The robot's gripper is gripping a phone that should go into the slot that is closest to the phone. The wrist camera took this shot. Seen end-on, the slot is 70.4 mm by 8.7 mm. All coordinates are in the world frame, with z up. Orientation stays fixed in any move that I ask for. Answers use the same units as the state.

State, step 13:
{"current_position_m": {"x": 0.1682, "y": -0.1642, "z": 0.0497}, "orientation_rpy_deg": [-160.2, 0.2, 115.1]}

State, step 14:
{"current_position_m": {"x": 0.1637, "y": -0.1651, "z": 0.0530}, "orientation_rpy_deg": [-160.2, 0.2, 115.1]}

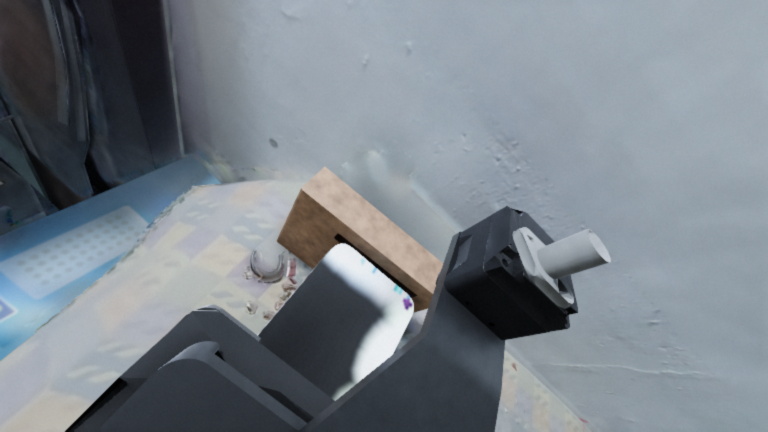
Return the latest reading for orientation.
[-160.2, 0.2, 115.1]
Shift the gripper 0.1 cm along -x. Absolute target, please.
{"x": 0.1627, "y": -0.1651, "z": 0.0530}
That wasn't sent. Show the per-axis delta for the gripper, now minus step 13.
{"x": -0.0045, "y": -0.0009, "z": 0.0033}
